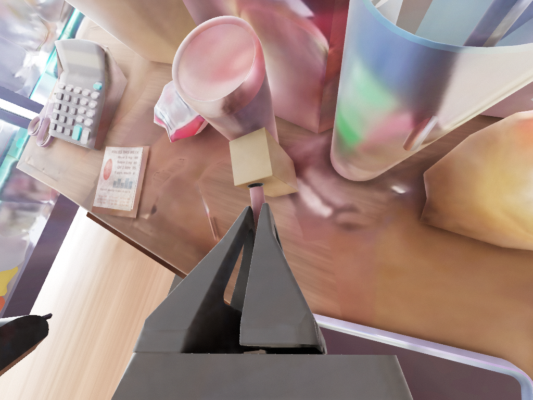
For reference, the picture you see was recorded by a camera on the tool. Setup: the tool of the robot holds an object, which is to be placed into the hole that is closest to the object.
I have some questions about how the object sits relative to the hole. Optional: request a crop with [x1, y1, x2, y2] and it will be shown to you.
[200, 140, 300, 240]
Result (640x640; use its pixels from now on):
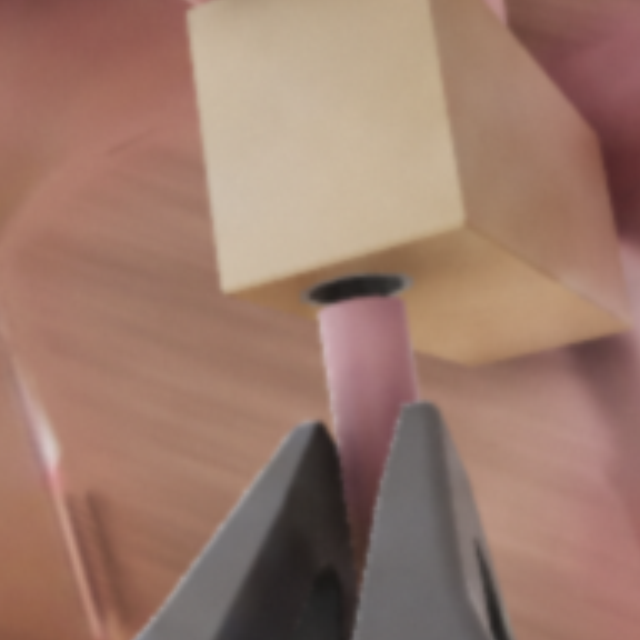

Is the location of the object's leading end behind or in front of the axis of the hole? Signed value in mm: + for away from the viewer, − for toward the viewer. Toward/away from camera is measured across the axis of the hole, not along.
-4.7

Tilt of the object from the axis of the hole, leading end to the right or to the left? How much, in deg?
0°

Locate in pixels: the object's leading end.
(361, 308)

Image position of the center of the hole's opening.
(356, 290)

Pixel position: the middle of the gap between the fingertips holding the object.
(381, 447)

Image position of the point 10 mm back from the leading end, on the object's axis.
(374, 395)

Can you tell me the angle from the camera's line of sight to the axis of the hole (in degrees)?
75

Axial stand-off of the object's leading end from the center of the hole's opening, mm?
3.5 mm

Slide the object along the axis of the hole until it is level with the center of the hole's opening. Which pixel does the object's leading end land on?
(357, 279)

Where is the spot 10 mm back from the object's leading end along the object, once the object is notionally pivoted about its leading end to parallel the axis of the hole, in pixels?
(374, 395)
